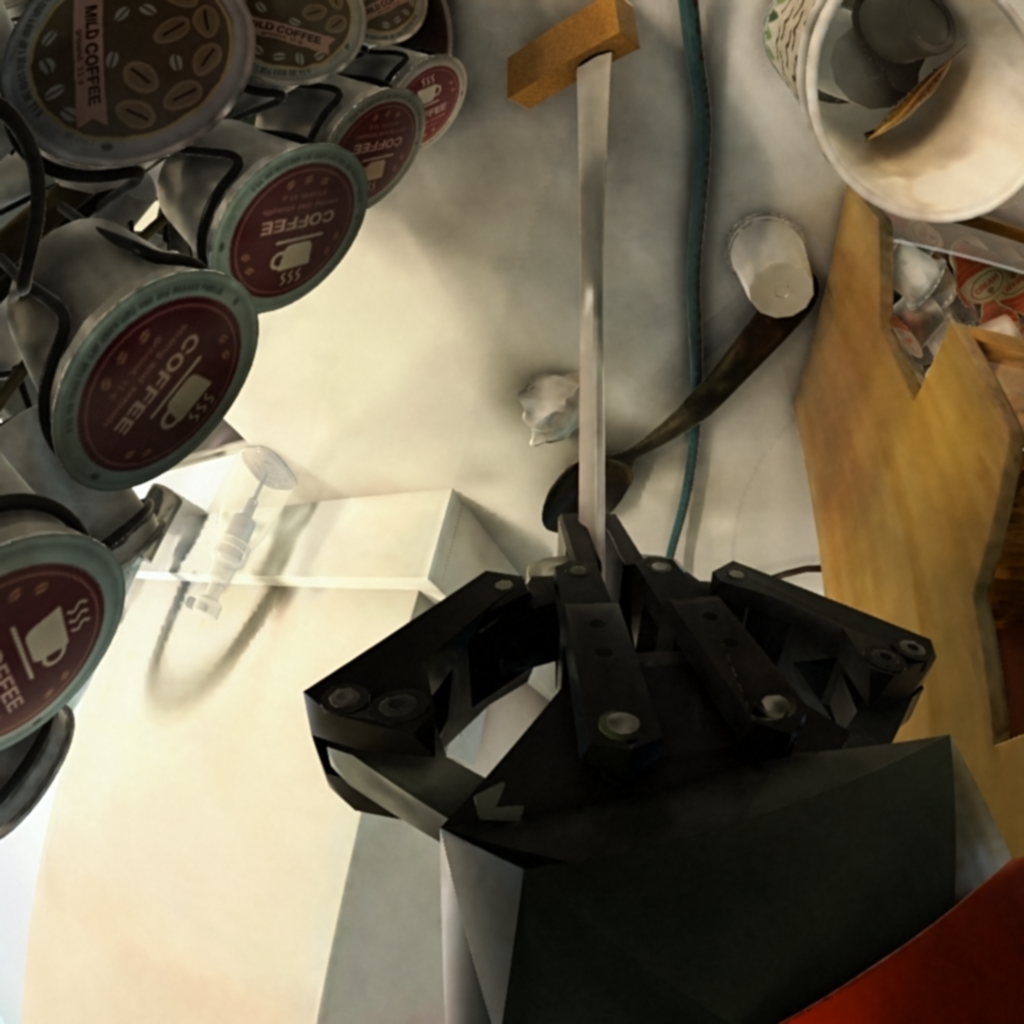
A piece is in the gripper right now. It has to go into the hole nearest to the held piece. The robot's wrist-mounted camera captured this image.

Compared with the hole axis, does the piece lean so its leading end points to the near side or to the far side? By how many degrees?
0 degrees
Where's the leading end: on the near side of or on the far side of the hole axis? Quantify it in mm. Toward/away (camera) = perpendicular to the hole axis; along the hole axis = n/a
2 mm to the near side
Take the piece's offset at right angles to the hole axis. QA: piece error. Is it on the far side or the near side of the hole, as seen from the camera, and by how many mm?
Near side, 2 mm
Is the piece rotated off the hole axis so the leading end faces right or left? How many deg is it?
1 degree right
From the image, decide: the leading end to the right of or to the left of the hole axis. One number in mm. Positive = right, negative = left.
0
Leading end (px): (593, 59)
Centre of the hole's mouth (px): (593, 59)
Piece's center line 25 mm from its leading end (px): (596, 107)
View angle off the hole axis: 46 degrees
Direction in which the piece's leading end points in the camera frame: [0.01, -1.00, -0.09]
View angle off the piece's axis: 46 degrees
